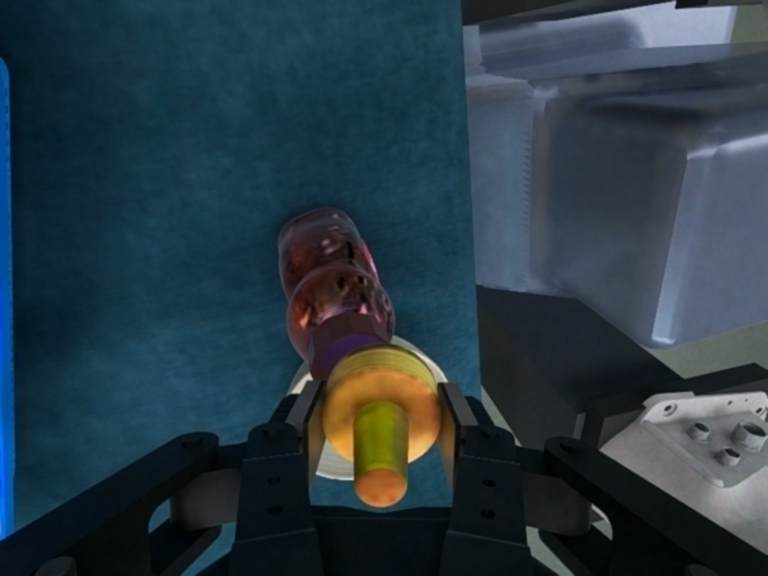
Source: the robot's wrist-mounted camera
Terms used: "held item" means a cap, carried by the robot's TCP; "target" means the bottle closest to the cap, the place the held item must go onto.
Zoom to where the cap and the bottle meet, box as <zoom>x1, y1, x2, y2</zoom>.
<zoom>250, 260, 530, 540</zoom>
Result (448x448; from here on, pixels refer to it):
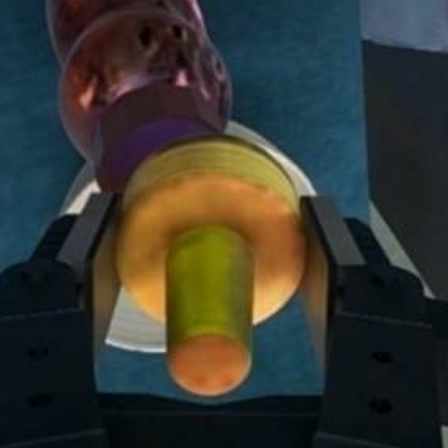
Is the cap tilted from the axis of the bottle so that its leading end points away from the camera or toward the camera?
away
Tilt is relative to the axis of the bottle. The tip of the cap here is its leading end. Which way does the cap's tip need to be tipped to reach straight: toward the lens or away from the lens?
Toward the lens, by 11°.
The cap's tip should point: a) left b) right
a
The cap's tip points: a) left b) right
b
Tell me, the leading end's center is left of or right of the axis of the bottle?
right
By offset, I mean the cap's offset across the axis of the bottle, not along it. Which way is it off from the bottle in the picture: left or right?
Right
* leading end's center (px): [210, 207]
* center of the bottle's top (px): [166, 172]
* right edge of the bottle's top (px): [232, 151]
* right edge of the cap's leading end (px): [295, 189]
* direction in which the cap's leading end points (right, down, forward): [0.00, -0.34, 0.94]
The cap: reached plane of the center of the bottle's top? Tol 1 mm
no
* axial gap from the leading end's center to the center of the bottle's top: 16 mm
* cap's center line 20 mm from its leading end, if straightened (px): [231, 270]
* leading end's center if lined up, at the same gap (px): [177, 213]
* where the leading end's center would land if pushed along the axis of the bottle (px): [197, 167]
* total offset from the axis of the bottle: 8 mm
